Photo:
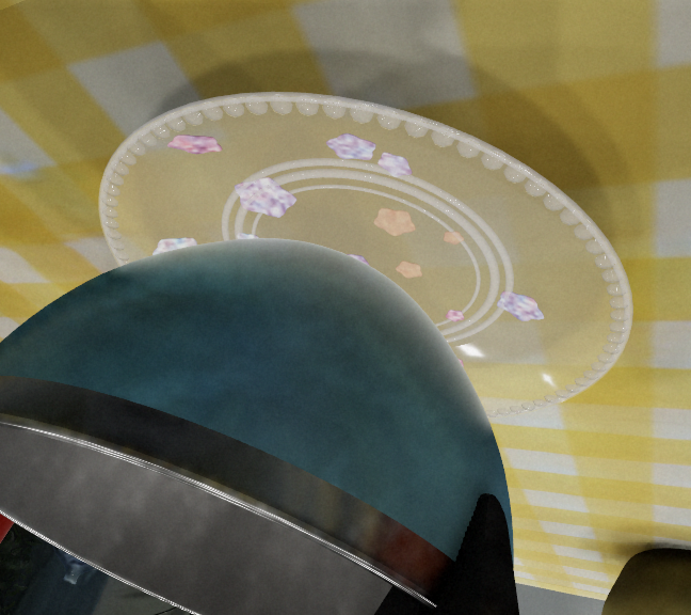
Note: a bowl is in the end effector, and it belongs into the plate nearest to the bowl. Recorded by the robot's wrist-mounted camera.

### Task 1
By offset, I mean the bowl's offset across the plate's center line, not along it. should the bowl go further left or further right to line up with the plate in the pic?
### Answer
further right
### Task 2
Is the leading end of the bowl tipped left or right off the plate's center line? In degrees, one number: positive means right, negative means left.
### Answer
6
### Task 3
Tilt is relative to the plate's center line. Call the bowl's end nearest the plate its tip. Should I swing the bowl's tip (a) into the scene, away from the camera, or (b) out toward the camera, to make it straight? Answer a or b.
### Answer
b
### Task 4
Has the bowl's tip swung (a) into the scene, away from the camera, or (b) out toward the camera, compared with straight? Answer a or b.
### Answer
a
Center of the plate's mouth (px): (350, 311)
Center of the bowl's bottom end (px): (320, 328)
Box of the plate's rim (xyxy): [111, 113, 609, 415]
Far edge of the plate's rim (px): (321, 396)
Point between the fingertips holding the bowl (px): (482, 490)
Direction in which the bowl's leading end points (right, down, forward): [0.32, -0.74, 0.59]
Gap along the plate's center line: 7 mm
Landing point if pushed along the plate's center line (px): (327, 306)
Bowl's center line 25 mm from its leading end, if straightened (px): (294, 412)
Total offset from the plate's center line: 7 mm
